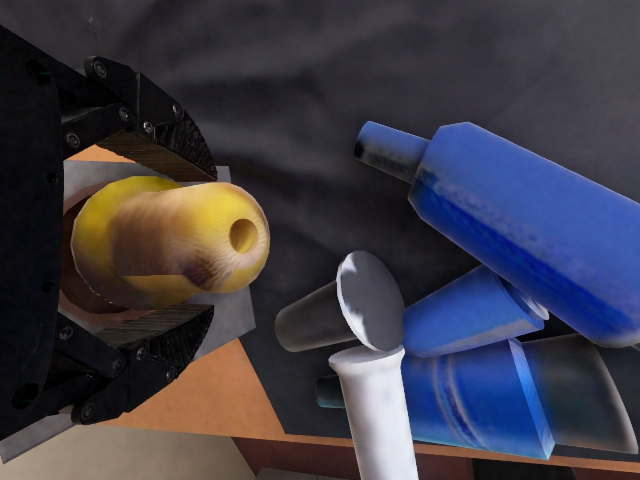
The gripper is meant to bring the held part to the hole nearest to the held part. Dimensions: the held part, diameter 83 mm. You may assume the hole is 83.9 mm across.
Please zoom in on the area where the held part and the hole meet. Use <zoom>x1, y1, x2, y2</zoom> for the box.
<zoom>0, 70, 340, 410</zoom>
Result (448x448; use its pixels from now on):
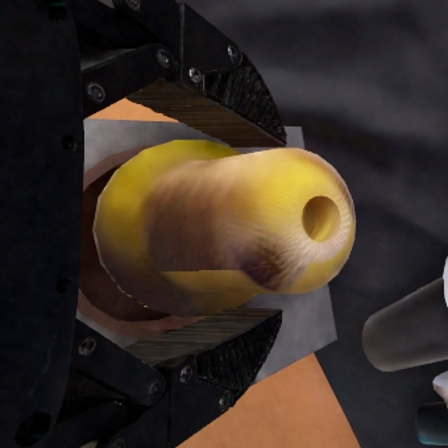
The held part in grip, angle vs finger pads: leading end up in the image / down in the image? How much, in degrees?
Down, 2°
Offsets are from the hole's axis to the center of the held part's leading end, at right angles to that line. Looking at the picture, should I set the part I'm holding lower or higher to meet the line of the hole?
lower
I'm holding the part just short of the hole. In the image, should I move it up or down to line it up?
down
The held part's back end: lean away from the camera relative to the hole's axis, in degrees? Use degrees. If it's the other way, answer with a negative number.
-1
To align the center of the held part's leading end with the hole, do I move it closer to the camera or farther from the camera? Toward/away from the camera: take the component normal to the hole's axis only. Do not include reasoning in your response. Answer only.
Closer
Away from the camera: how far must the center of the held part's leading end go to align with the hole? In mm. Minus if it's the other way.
-6.4
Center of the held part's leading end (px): (205,227)
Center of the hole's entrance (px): (182,240)
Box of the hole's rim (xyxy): [65, 154, 262, 329]
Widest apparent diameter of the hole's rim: 199 px
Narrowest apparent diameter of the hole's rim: 175 px
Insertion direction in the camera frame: [-0.80, 0.04, 0.60]
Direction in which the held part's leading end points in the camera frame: [-0.79, 0.04, 0.61]
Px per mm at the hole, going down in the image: 2.0
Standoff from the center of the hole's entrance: 11.3 mm
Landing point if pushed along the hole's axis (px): (195,228)
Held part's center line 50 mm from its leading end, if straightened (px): (261,223)
